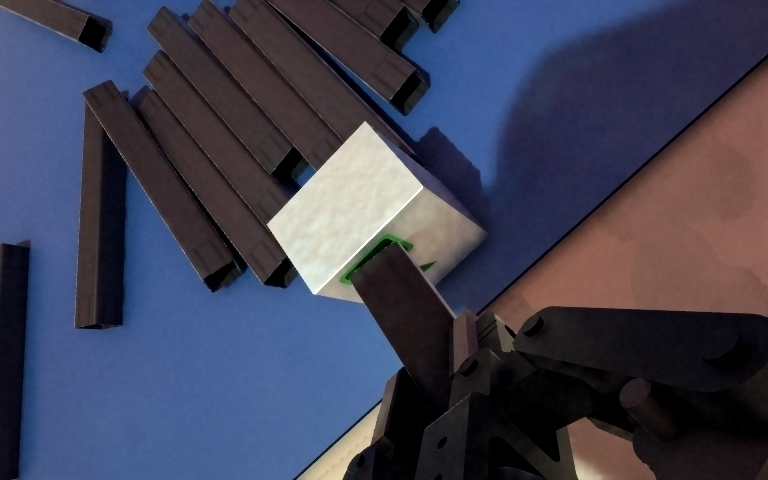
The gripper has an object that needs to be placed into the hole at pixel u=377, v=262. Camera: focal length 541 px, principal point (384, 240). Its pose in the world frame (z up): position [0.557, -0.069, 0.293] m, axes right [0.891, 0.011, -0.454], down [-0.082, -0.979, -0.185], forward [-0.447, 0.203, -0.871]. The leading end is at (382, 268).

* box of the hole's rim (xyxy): [342, 237, 410, 285]
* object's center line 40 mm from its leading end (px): (445, 359)
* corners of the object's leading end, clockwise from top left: (346, 277), (395, 239), (415, 261), (370, 296)
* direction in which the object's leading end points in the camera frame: [-0.50, -0.69, 0.53]
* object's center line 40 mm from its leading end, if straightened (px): (451, 359)
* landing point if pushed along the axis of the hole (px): (369, 251)

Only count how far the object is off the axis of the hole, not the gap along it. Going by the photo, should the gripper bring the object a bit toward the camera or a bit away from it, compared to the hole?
A bit away from the camera, 13 mm.

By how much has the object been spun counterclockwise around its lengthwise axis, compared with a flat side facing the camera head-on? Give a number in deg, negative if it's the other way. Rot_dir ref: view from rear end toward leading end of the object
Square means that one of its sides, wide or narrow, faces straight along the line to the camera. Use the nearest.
6

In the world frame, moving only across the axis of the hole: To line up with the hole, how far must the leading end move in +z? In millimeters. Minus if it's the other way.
-12

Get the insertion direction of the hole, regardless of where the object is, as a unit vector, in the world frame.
[-0.63, 0.77, 0.00]

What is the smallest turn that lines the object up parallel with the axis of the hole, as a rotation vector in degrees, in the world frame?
[5, 4, 1]

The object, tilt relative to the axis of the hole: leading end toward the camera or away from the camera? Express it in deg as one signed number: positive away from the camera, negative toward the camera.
6

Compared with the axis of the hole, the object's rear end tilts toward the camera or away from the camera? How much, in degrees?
toward, 6°

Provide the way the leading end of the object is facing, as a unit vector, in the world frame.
[-0.62, 0.78, -0.10]

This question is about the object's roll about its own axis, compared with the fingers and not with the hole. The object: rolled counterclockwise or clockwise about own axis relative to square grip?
clockwise

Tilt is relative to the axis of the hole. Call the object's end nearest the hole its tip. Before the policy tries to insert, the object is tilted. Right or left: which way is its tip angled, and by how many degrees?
Right, 2 degrees

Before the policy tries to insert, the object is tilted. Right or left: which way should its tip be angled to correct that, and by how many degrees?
Left, 2 degrees

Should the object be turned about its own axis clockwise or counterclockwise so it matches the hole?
counterclockwise
